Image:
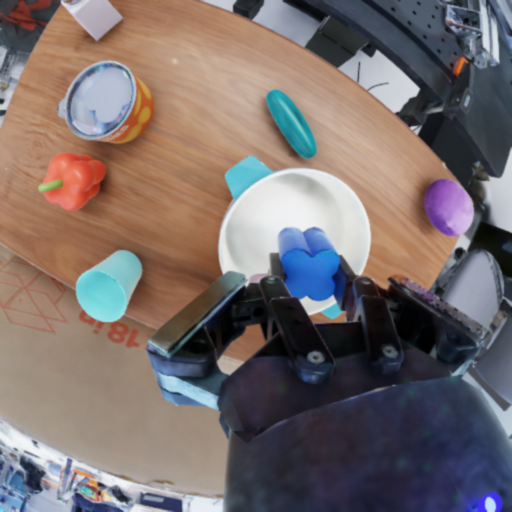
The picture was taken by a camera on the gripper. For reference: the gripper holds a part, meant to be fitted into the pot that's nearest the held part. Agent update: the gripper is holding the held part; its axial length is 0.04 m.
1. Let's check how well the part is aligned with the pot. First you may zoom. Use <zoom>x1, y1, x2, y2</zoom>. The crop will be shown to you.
<zoom>130, 50, 420, 340</zoom>
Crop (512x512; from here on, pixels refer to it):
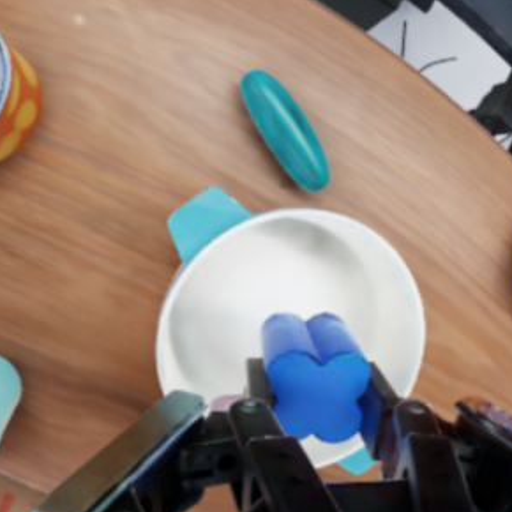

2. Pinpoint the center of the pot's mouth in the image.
[301, 353]

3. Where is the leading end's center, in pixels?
[302, 352]

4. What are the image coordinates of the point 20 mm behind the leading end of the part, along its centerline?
[309, 374]

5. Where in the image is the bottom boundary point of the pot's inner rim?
[292, 470]

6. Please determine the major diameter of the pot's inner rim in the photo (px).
266

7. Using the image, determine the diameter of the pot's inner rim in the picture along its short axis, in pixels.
243

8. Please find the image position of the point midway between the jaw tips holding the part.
[308, 382]

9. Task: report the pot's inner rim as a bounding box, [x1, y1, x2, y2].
[162, 216, 420, 469]

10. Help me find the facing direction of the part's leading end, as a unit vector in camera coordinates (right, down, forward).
[0.03, -0.43, 0.90]

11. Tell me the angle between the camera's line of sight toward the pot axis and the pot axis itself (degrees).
25

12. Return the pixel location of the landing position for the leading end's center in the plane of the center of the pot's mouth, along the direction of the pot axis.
[298, 348]

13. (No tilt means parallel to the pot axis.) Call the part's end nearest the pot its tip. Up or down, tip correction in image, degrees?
Down 5°

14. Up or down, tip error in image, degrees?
Up 5°

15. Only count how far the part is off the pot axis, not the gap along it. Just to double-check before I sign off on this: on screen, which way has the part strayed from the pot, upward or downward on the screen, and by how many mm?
Upward, 3 mm

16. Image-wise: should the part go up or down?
Down

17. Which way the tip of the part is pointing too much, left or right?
It points too much to the right.

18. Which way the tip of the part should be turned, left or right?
It should be turned to the left.
